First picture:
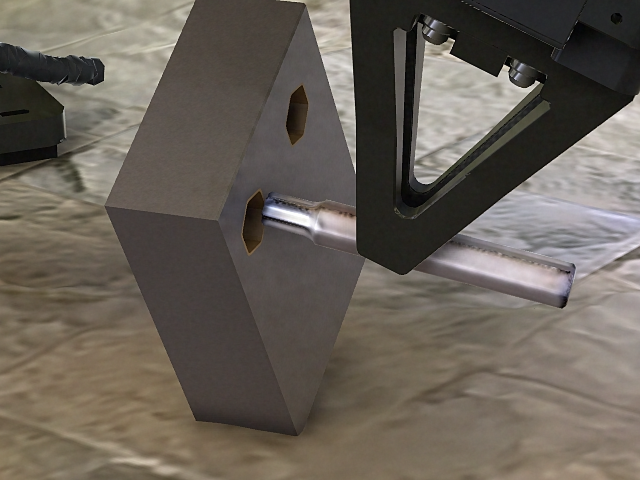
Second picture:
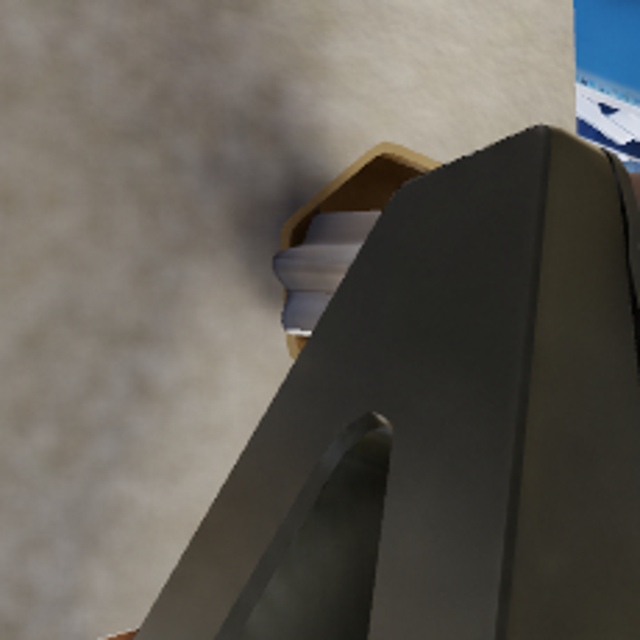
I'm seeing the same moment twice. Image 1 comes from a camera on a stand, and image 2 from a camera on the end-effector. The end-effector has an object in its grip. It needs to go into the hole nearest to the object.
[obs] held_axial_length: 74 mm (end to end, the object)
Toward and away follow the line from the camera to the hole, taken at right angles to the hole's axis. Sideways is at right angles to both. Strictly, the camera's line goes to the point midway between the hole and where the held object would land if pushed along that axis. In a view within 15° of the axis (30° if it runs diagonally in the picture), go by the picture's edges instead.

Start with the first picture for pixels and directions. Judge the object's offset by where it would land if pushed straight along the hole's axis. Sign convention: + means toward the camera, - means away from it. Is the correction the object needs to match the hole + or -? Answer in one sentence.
The correction is +.

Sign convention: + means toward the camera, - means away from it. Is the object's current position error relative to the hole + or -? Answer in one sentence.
The error is -.

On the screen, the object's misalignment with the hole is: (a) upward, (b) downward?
(a) upward

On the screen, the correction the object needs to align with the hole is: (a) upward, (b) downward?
(b) downward

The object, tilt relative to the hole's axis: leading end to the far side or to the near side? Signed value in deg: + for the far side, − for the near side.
-12

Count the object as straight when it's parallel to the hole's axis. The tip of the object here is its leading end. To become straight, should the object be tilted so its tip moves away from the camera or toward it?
It should be tilted so its tip moves away from the camera.

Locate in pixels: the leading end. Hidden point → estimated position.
(265, 207)

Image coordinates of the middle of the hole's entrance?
(254, 222)

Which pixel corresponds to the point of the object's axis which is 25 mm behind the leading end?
(367, 233)

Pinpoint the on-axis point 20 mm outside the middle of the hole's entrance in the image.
(334, 232)

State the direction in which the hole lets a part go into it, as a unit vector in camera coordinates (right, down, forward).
[-0.93, -0.12, 0.33]

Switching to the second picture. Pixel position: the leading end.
(327, 282)

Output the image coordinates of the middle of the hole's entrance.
(389, 269)

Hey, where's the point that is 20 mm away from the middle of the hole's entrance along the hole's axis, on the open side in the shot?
(582, 354)

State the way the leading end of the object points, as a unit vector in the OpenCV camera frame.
[-0.48, 0.01, 0.88]

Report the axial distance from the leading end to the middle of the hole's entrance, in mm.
1

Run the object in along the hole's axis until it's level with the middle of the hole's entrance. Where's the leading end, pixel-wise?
(318, 279)

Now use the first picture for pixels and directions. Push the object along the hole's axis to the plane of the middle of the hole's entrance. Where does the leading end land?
(261, 207)

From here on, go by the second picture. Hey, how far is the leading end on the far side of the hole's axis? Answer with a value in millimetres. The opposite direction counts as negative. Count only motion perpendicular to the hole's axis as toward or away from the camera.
-4

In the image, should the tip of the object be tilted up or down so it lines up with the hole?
up

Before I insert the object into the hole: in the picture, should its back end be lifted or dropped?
Dropped
